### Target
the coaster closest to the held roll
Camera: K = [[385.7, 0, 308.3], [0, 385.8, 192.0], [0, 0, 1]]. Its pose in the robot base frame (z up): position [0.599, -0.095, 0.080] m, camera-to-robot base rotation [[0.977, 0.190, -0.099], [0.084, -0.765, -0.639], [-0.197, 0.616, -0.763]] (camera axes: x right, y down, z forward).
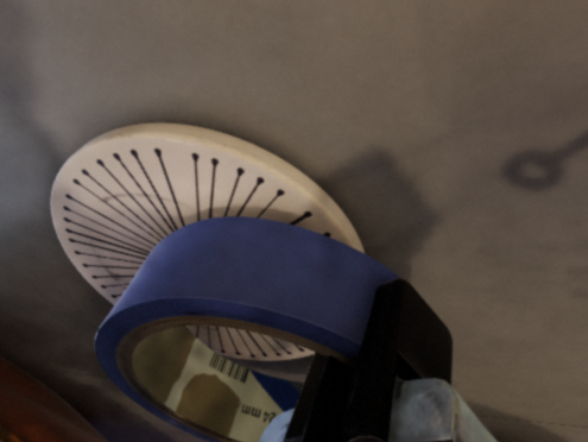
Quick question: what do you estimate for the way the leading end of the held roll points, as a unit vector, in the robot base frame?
[0.00, 0.01, -1.00]
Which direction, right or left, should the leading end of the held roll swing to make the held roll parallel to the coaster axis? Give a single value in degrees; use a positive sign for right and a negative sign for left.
0
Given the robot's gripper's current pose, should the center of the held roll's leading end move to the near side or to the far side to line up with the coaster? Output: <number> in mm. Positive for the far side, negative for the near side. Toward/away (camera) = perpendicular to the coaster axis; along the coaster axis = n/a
-3.2
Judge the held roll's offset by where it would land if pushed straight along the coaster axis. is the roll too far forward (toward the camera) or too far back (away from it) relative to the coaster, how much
too far back, 3.2 mm
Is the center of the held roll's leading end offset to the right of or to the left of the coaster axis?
right
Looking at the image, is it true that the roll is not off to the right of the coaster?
No
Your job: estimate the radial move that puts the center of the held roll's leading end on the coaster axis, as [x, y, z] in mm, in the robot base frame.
[-27.1, 9.9, 0.0]
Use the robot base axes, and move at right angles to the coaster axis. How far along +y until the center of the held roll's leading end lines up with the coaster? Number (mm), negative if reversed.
9.9
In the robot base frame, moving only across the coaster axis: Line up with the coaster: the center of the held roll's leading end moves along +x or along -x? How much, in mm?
-x, 27.1 mm
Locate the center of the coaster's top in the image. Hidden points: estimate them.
(205, 275)
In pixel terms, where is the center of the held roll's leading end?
(281, 326)
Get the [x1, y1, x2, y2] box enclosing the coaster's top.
[49, 136, 367, 362]
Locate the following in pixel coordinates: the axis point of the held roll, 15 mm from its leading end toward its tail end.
(268, 371)
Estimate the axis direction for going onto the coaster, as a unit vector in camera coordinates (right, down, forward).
[0.20, -0.62, 0.76]
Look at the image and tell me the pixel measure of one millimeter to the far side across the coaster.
1.8
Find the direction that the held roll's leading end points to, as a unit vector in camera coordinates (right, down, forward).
[0.20, -0.62, 0.76]
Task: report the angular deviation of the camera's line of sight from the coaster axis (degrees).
57°
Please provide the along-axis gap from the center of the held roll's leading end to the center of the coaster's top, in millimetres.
5.6 mm
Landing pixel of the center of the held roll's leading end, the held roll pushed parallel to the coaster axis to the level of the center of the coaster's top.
(285, 311)
